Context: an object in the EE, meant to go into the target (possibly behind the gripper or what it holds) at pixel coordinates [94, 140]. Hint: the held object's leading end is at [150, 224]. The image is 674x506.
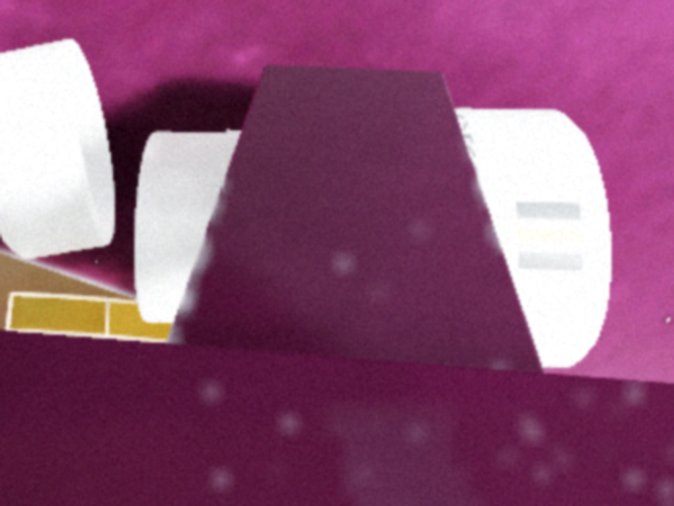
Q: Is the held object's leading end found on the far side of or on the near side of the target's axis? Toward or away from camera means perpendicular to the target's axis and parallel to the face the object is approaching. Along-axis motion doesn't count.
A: near side
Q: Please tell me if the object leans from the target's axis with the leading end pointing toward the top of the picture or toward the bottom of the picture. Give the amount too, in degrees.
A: up, 12°
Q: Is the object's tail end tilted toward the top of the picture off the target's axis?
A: no
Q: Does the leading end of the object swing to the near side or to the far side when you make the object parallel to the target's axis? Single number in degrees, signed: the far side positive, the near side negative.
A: -4
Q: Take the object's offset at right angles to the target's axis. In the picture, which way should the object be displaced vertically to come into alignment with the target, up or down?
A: Up
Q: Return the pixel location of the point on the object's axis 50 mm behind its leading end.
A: [513, 233]
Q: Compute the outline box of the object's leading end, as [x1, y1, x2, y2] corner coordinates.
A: [133, 132, 163, 322]
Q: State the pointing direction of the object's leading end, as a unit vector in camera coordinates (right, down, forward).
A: [-1.00, -0.01, 0.05]
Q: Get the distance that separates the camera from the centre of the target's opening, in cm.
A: 13.2 cm
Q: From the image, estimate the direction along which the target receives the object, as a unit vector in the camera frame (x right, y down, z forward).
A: [-0.98, 0.19, -0.03]
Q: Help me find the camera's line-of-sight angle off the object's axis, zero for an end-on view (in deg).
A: 81°
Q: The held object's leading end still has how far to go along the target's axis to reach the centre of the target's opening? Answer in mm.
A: 6.8 mm
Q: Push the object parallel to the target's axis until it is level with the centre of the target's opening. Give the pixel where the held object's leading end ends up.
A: [102, 234]
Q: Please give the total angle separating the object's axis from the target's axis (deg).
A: 12°
